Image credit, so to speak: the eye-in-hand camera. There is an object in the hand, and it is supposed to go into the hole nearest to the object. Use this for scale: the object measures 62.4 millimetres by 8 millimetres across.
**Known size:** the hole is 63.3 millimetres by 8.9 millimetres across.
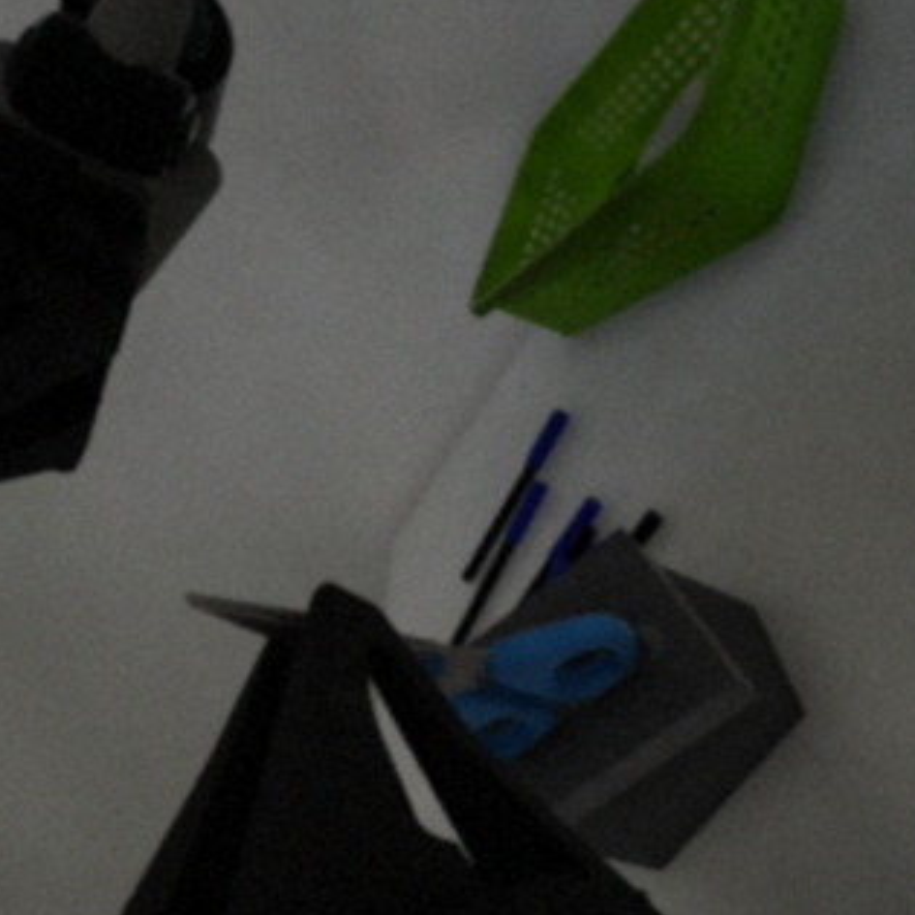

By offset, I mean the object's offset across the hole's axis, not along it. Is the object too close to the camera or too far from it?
Too close
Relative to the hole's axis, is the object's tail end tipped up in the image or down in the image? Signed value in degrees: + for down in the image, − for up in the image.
0
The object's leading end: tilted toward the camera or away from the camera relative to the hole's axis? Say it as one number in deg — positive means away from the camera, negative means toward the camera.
-5
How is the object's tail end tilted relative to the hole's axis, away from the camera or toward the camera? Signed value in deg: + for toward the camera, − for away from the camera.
-5
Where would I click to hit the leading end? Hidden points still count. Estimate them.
(568, 702)
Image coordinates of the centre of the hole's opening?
(562, 702)
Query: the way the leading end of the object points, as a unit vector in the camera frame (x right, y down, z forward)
[0.53, 0.29, 0.80]
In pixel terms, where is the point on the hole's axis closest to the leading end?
(557, 700)
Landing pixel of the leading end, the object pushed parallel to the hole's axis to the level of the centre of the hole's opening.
(573, 704)
